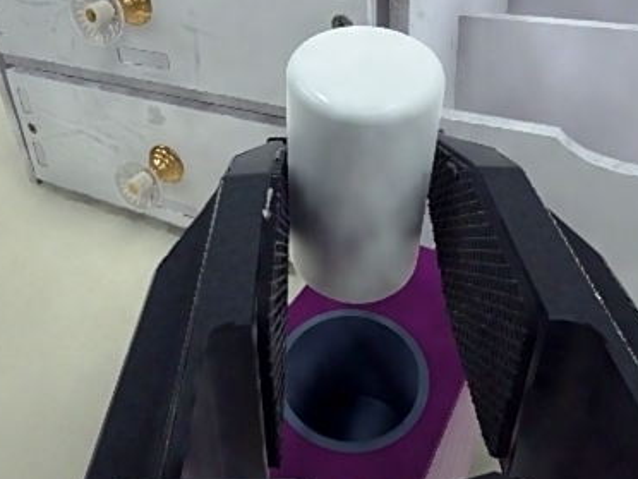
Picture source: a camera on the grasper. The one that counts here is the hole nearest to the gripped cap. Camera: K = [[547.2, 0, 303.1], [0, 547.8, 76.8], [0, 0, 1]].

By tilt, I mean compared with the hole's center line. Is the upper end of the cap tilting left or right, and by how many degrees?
Right, 4 degrees
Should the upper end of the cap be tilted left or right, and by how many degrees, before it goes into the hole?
Left, 4 degrees
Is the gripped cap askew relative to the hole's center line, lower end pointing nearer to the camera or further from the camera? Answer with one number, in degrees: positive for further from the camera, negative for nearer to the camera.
+11
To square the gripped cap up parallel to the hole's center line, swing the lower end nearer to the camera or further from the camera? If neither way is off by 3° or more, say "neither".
nearer
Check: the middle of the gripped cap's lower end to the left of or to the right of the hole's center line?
right
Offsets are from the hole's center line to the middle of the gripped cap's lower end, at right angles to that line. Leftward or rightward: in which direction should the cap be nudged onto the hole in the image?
Leftward
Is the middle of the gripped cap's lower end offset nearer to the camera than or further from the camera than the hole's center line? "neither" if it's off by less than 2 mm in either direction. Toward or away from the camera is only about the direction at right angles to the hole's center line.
further
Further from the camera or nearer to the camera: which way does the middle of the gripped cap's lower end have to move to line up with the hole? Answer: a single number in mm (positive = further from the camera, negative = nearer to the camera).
-11.9
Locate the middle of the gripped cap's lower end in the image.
(352, 246)
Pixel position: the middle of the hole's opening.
(349, 371)
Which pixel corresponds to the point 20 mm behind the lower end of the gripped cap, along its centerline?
(358, 171)
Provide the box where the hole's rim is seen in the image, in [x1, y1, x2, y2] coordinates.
[281, 315, 419, 442]
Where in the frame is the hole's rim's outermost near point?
(352, 442)
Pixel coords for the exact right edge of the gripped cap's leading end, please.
(416, 247)
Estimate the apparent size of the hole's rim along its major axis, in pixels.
138 px
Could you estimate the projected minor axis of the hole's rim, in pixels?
125 px
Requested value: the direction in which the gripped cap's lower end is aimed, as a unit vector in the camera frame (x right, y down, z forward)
[0.01, 0.81, 0.59]
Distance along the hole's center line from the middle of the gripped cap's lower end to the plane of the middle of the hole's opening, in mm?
19.0 mm
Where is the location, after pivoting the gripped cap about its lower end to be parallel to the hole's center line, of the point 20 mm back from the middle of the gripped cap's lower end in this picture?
(349, 157)
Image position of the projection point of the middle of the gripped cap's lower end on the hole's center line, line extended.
(346, 295)
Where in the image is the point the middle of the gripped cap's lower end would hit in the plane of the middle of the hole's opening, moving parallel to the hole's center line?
(356, 318)
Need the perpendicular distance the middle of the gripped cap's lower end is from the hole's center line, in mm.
12.0 mm
